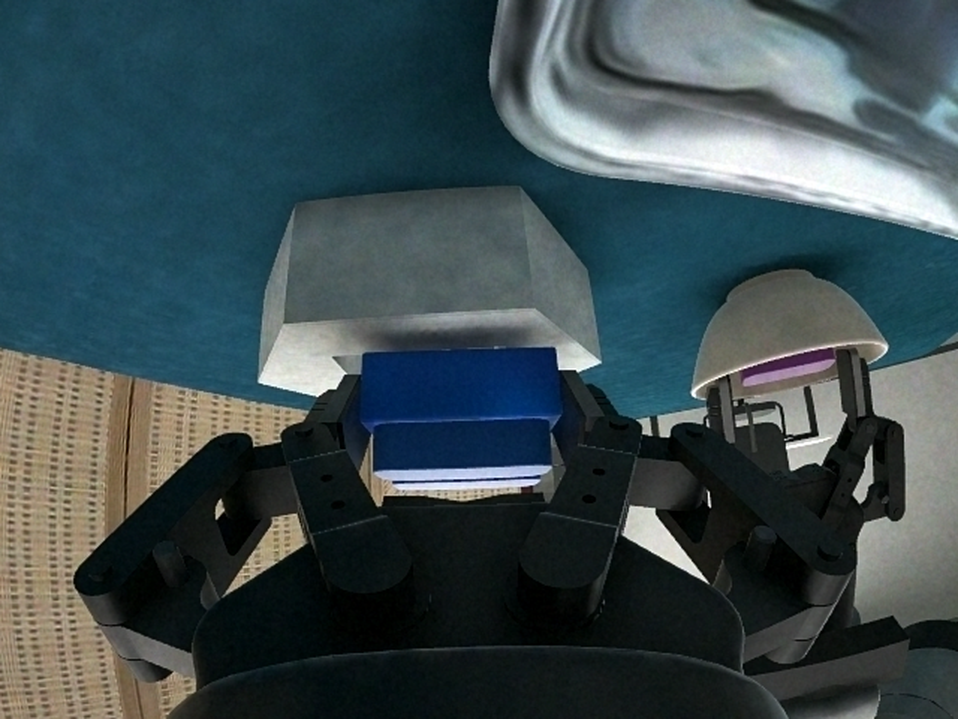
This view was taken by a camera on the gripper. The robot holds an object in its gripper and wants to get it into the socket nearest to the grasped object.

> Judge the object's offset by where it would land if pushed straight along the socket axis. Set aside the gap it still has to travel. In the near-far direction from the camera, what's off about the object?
It's too near the camera.

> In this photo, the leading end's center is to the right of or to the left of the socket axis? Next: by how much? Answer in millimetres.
Right, 13.8 mm

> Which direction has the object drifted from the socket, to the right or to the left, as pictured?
It has drifted to the right.

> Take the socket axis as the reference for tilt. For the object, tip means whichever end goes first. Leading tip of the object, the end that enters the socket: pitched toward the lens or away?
Away

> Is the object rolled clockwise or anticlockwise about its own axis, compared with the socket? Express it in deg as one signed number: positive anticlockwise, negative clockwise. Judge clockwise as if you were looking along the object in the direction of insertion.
0

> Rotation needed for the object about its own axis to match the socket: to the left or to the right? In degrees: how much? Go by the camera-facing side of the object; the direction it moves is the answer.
0 degrees
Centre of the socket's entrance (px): [425, 374]
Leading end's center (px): [461, 380]
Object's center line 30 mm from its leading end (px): [463, 461]
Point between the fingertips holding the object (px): [460, 402]
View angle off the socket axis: 75 degrees
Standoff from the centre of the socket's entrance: 9.4 mm
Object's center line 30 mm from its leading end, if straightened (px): [465, 462]
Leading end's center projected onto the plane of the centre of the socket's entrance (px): [459, 355]
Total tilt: 5 degrees
